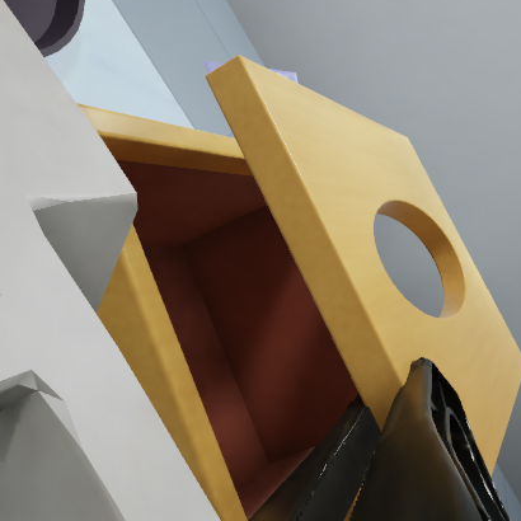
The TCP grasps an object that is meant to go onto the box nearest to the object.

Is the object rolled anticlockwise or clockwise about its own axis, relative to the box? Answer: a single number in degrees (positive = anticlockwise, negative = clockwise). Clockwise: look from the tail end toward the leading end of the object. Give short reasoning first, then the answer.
Across its leading end, its midline runs from (326, 124) to (483, 429)
Matched to the box, that would run from (326, 124) to (483, 429)
So it's rolled about 0°
Answer: 0

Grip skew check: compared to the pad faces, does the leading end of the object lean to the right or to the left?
left

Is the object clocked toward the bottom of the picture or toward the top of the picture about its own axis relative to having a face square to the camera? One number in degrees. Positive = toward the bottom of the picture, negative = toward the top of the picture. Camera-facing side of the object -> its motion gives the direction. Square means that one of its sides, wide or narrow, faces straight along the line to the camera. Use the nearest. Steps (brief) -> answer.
Across its leading end, its midline runs from (326, 124) to (483, 429)
Square to the camera, that would run from (324, 123) to (483, 427)
So it's rolled about 2° toward the top of the picture
Answer: -2

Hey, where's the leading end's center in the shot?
(402, 272)

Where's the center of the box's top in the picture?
(317, 310)

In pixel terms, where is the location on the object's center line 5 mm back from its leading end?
(416, 265)

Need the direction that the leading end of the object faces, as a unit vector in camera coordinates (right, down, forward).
[-0.86, 0.47, 0.21]

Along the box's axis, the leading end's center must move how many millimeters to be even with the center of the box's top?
30.1 mm
